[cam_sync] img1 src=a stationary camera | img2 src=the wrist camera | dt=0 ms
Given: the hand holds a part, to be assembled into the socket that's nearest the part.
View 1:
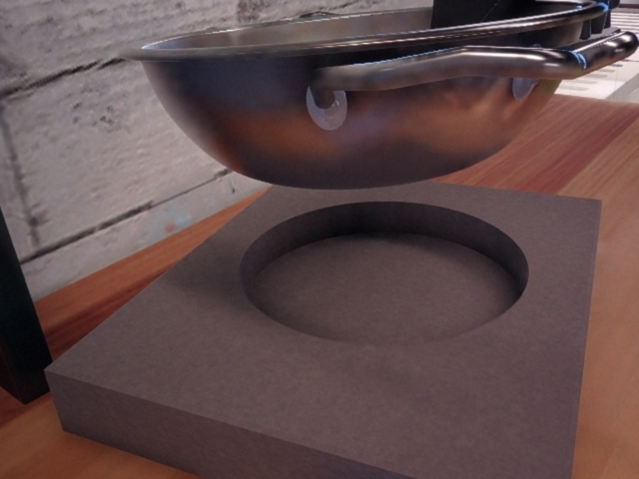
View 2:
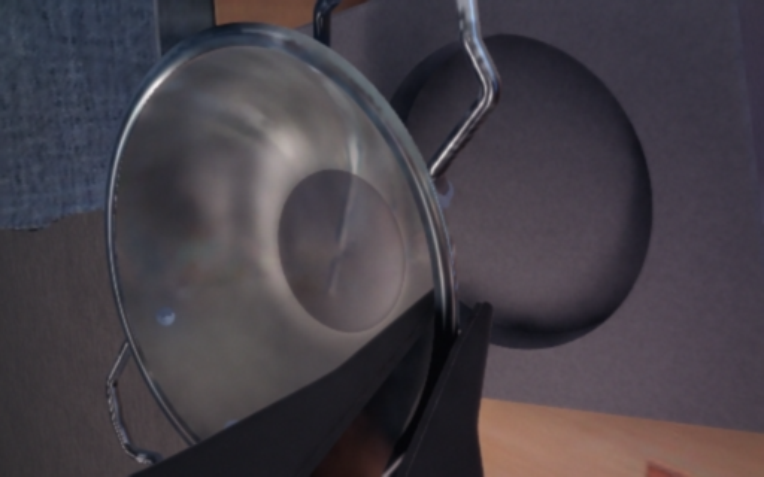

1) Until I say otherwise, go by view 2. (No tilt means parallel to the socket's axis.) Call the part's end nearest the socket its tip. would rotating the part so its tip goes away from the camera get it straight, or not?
no
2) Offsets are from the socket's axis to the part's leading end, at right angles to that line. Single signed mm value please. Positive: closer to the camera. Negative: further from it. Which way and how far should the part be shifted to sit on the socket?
20.0
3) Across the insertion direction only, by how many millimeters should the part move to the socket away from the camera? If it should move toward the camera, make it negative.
-20.0 mm
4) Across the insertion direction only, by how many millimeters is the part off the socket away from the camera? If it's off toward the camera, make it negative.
+20.0 mm
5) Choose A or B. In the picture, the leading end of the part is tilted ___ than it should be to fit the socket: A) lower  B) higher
A
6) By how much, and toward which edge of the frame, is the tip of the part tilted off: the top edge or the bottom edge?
3° toward the bottom edge
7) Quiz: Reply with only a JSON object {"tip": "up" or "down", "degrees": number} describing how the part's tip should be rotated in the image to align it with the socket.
{"tip": "up", "degrees": 3}
